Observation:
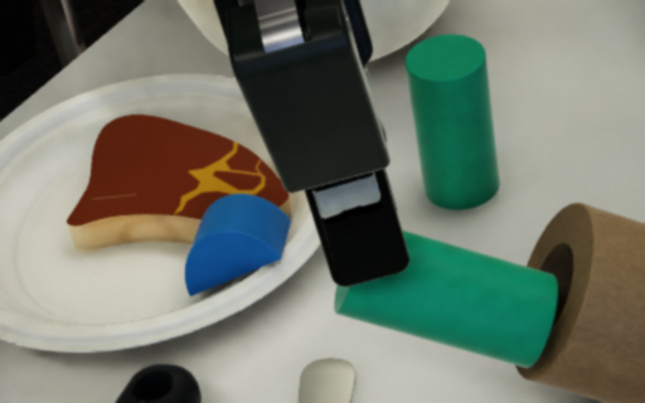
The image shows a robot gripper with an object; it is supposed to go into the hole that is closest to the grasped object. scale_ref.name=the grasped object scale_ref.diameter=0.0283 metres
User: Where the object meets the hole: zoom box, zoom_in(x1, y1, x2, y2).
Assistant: zoom_in(325, 83, 645, 403)
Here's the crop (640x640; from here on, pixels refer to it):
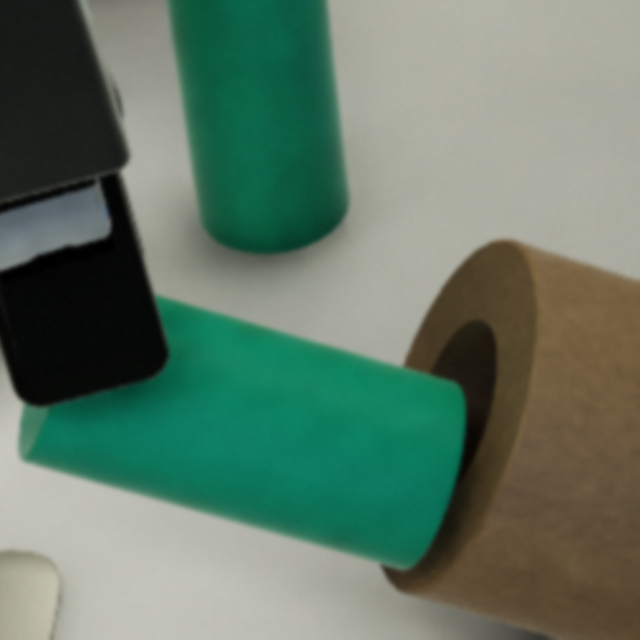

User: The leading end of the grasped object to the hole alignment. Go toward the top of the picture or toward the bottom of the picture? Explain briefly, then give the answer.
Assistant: Leading end at [430, 476], hole at [451, 414]
Gap along the axis ≈ 3.0 mm
Pushed straight in, it lands at [449, 482]
Its miss has a component of 65.8 px toward the bottom of the picture
Scale that way ≈ 6.85 px/mm
Offset = 65.8 / 6.85 = 9.6 mm
Answer: Up

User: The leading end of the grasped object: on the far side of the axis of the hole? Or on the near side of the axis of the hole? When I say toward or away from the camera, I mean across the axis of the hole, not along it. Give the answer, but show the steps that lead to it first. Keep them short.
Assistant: Leading end at [430, 476], hole at [451, 414]
Gap along the axis ≈ 3.0 mm
Pushed straight in, it lands at [449, 482]
Its miss has a component of 17.5 px to the near side
Scale that way ≈ 2.47 px/mm
Offset = 17.5 / 2.47 = 7.1 mm
Answer: Near side

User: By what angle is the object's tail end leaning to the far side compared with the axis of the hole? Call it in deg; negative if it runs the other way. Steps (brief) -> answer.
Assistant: Leading end at [430, 476]
30 mm back along its center line: [235, 420]
If it were straight, that would be at [240, 419]
The difference has a component of 5.8 px to the far side
At about 2.09 px/mm, that's 5.8 / 2.09 = 2.8 mm
Its tail end leans asin(2.8 / 30) = 5° that way, so its leading end points to the near side
Answer: 5

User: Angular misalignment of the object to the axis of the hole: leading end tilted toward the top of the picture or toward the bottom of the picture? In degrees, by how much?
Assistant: 1° up
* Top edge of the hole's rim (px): [480, 319]
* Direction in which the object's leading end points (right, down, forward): [0.95, 0.28, 0.12]
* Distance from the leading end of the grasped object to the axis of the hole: 11.9 mm
